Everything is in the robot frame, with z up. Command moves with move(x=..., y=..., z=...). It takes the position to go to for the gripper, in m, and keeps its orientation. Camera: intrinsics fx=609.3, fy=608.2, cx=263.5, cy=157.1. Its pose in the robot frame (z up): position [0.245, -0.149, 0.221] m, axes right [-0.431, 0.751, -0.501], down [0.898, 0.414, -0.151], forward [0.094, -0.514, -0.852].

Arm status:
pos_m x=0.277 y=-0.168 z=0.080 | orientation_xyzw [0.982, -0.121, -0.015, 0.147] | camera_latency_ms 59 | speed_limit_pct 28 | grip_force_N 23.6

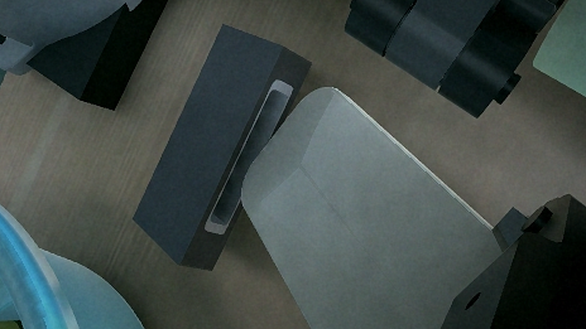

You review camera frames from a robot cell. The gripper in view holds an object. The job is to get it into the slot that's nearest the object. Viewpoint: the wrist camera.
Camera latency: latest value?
59 ms

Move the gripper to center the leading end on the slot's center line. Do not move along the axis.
move(x=0.289, y=-0.169, z=0.082)
